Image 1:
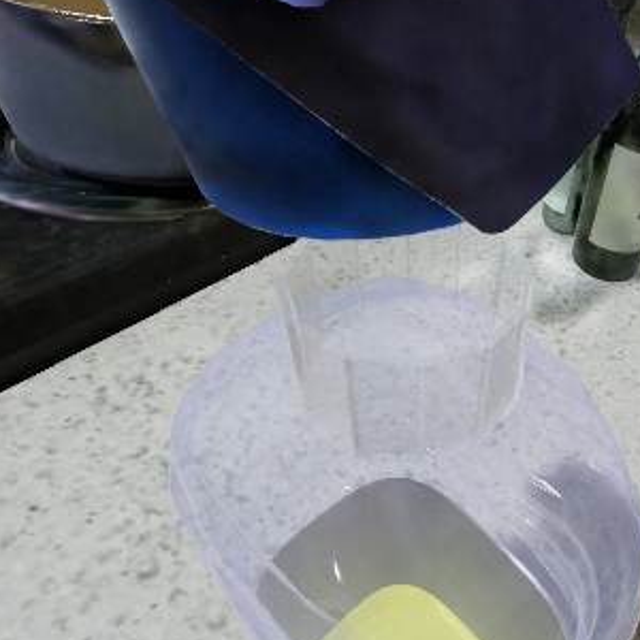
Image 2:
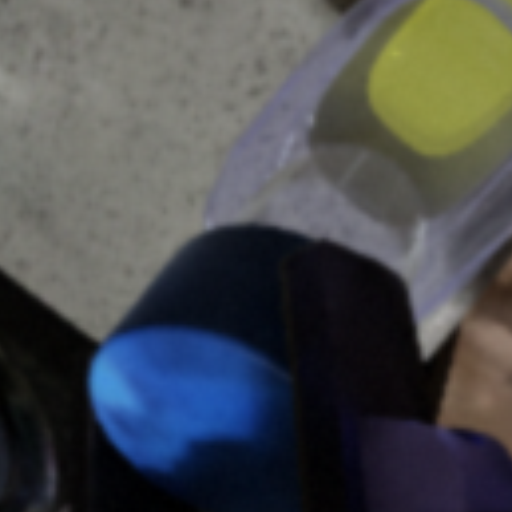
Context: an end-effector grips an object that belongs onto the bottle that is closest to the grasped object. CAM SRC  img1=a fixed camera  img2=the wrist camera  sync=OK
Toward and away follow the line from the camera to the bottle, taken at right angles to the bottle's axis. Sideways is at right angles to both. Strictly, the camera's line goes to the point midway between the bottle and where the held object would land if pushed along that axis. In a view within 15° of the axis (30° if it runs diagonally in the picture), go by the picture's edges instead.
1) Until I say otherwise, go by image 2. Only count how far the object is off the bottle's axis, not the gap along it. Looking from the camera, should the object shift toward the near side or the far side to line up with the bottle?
Near side
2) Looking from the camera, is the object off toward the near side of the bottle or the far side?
Far side
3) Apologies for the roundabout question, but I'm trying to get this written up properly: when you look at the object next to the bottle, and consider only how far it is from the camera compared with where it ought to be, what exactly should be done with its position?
Move it closer to the camera
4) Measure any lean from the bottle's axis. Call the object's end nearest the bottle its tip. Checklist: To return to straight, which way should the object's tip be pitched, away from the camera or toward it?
The tip should be pitched 9.7° away from the camera.
